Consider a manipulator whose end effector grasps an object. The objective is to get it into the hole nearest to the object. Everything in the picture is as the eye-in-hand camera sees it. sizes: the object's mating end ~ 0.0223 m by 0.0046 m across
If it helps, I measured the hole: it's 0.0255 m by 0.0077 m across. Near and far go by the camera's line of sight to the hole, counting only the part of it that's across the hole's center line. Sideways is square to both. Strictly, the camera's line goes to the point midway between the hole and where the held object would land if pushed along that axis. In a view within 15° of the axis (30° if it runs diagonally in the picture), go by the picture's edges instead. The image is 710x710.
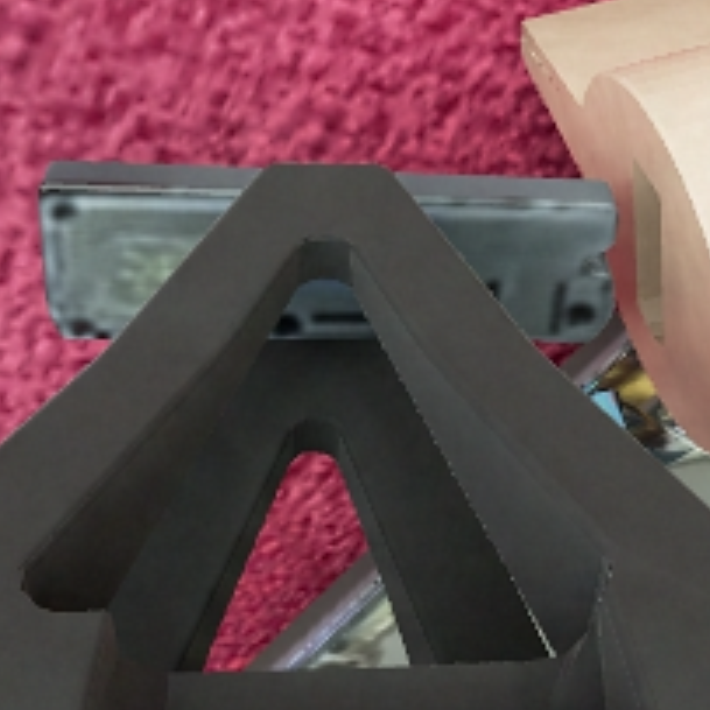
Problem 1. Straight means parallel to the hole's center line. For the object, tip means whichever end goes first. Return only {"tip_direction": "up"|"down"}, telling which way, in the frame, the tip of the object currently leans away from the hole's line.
{"tip_direction": "down"}
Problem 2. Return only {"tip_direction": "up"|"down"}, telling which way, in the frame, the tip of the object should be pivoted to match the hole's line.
{"tip_direction": "up"}
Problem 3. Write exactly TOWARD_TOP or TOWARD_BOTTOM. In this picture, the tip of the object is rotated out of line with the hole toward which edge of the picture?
TOWARD_BOTTOM
